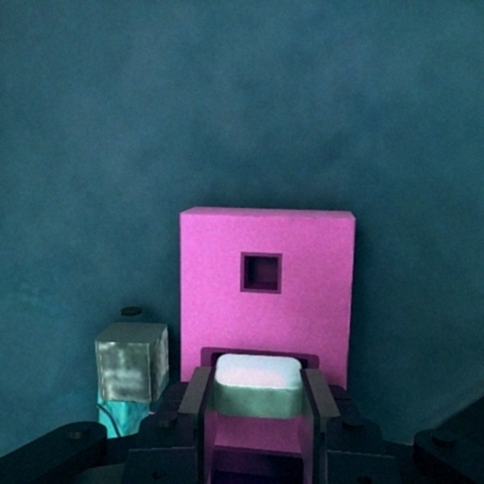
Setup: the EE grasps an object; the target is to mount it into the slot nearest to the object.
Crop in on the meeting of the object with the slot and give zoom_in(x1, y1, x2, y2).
zoom_in(180, 274, 390, 484)
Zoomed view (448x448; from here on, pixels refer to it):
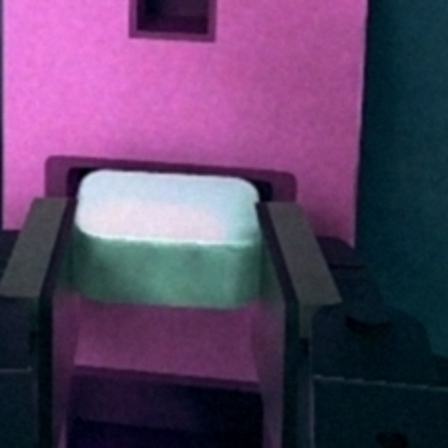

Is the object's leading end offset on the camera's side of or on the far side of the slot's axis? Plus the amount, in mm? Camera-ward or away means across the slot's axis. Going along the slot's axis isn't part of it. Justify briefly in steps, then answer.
Leading end at [167, 203], slot at [167, 219]
Gap along the axis ≈ 3.6 mm
Pushed straight in, it lands at [170, 193]
Its miss has a component of 25.8 px towards the camera
Scale that way ≈ 5.89 px/mm
Offset = 25.8 / 5.89 = 4.4 mm
=> Camera's side, 4.4 mm

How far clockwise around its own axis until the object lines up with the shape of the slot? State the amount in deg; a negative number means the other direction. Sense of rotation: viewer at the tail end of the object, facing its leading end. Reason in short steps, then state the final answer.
Across its leading end, its midline runs from [84, 198] to [251, 208]
Matched to the slot, that would run from [84, 200] to [251, 206]
So it's rolled about 1° clockwise
=> -1

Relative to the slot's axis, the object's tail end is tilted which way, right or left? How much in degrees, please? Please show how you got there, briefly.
Leading end at [167, 203]
20 mm back along its center line: [166, 265]
If it were straight, that would be at [152, 264]
The difference has a component of 13.9 px right
At about 7.37 px/mm, that's 13.9 / 7.37 = 1.9 mm
Its tail end leans asin(1.9 / 20) = 5° that way, so its leading end points left
=> Right, 5°
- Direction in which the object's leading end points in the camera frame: [0.04, -0.17, 0.98]
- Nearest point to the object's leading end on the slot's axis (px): [165, 229]
